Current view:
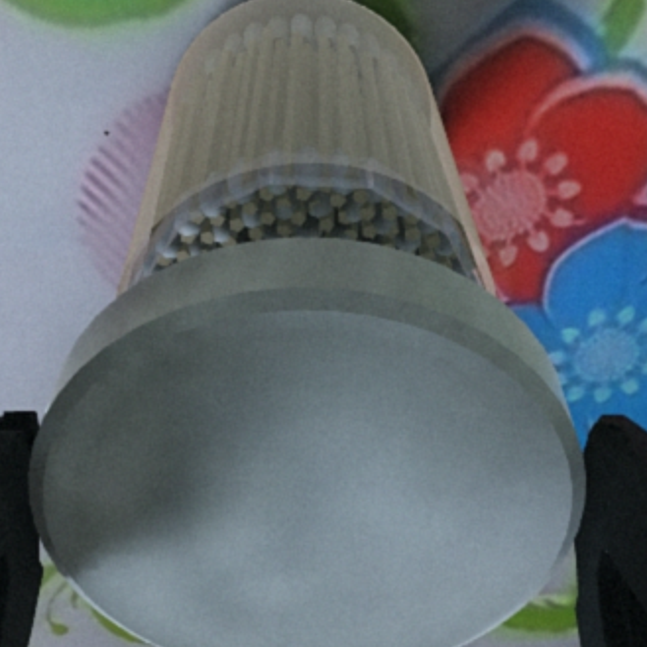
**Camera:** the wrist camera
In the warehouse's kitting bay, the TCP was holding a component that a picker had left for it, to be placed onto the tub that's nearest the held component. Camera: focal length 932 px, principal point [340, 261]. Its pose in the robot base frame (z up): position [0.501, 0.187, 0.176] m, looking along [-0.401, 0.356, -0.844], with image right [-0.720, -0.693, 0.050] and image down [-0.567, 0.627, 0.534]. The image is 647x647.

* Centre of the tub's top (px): [308, 335]
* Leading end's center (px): [311, 455]
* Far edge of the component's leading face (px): [317, 617]
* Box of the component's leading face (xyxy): [49, 237, 568, 615]
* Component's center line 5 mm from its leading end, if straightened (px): [312, 489]
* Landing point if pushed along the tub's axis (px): [306, 293]
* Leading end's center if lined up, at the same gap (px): [314, 502]
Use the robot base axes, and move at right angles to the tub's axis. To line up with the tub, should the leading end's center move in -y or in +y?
+y
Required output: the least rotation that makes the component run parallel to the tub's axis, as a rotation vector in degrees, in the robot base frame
[2, 0, 0]
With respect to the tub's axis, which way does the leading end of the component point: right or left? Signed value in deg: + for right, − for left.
2
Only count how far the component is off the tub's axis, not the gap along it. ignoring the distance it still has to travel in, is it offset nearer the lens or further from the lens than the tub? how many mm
nearer the lens, 7 mm
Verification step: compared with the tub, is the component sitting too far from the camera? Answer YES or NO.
NO
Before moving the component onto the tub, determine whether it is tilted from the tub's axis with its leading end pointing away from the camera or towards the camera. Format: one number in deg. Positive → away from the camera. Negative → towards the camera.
-1
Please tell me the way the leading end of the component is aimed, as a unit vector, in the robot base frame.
[-0.01, -0.03, -1.00]
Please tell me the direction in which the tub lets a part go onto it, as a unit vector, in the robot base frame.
[0.00, 0.00, -1.00]
